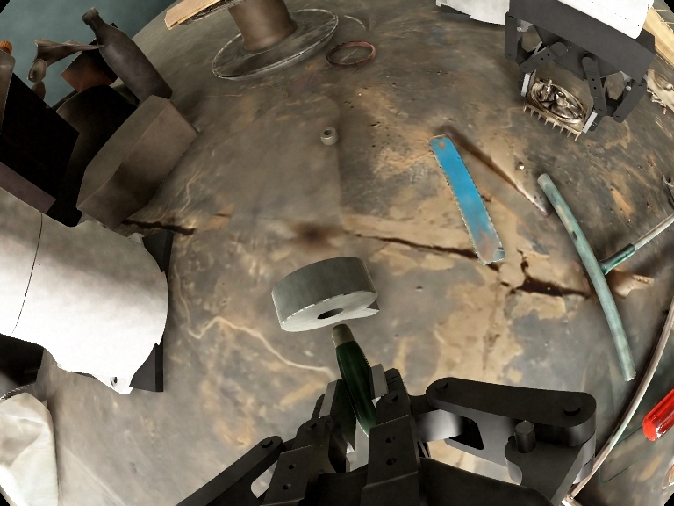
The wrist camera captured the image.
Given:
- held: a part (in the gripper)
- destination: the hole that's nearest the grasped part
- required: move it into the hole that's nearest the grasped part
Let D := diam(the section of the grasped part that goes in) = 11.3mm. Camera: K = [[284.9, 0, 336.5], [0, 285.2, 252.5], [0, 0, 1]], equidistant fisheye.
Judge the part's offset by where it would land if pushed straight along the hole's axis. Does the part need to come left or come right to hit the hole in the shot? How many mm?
Left, 2.0 mm
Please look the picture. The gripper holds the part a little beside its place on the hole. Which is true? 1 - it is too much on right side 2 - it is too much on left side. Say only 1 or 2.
1
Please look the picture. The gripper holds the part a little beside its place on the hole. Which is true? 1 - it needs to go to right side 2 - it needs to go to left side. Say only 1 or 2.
2
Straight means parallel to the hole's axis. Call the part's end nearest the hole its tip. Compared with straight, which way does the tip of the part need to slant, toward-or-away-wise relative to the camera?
Toward the camera
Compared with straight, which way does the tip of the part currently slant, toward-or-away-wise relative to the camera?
Away from the camera
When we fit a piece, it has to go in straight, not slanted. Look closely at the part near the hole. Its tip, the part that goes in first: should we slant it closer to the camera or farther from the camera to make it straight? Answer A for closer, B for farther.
A
